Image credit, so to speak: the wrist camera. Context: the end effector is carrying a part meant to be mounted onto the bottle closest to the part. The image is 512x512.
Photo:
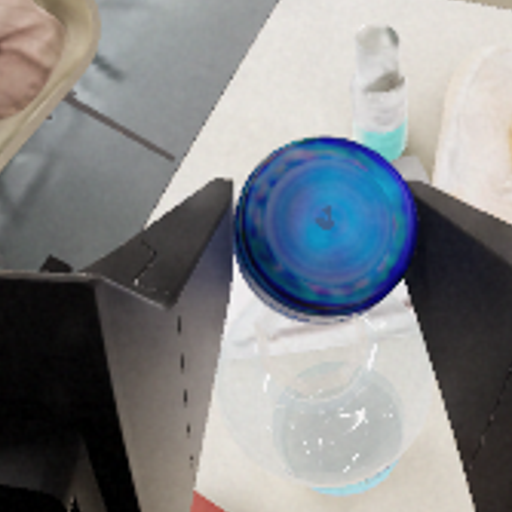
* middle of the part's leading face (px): (318, 240)
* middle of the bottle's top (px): (309, 330)
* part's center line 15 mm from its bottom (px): (329, 221)
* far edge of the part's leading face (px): (301, 162)
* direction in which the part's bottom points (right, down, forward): [-0.01, 0.34, 0.94]
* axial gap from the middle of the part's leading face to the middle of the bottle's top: 33.0 mm
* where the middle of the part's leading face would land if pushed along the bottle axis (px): (329, 301)
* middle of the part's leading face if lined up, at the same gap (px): (292, 275)
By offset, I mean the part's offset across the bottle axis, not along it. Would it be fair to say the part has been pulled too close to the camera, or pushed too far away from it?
pushed
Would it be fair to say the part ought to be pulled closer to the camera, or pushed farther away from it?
pulled
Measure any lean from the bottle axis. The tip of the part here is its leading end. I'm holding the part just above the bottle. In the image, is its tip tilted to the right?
No
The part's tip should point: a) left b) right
b
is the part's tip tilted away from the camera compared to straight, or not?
yes
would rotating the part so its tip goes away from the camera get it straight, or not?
no
